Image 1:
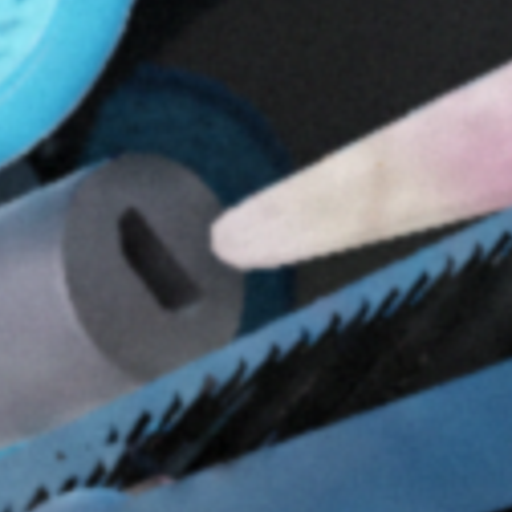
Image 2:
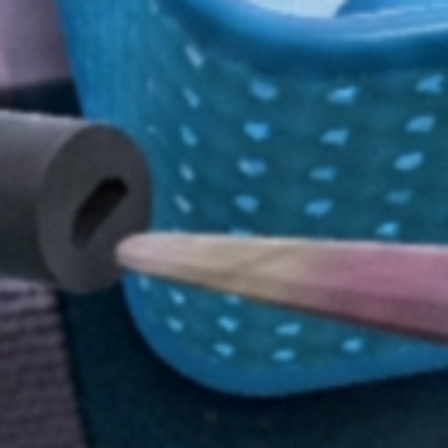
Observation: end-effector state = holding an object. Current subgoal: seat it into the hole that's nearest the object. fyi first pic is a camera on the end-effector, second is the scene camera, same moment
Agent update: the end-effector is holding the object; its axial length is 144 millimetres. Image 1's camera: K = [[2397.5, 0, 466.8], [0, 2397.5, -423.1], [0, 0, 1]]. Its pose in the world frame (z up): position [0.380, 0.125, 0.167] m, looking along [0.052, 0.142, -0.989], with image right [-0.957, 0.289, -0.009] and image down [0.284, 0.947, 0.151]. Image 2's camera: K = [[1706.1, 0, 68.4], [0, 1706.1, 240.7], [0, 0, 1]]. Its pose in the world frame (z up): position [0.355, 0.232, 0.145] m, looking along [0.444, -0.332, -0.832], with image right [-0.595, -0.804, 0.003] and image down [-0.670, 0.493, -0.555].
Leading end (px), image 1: [219, 250]
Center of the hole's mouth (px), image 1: [156, 266]
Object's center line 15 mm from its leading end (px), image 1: [379, 189]
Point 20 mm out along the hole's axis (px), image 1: [375, 178]
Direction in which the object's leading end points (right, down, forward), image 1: [-0.68, 0.41, 0.61]
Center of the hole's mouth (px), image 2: [96, 208]
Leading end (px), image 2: [120, 247]
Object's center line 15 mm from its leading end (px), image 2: [261, 267]
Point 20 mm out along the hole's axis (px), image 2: [288, 239]
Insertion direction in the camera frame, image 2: [-0.71, -0.13, 0.69]
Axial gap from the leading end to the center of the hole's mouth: 2.7 mm
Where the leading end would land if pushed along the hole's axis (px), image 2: [97, 243]
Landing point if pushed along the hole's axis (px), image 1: [192, 261]

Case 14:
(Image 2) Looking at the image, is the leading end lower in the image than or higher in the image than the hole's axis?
Lower

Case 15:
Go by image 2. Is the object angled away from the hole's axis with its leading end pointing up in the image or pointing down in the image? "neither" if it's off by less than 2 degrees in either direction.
neither

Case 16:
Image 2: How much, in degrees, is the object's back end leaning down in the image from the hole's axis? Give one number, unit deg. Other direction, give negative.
-1.4
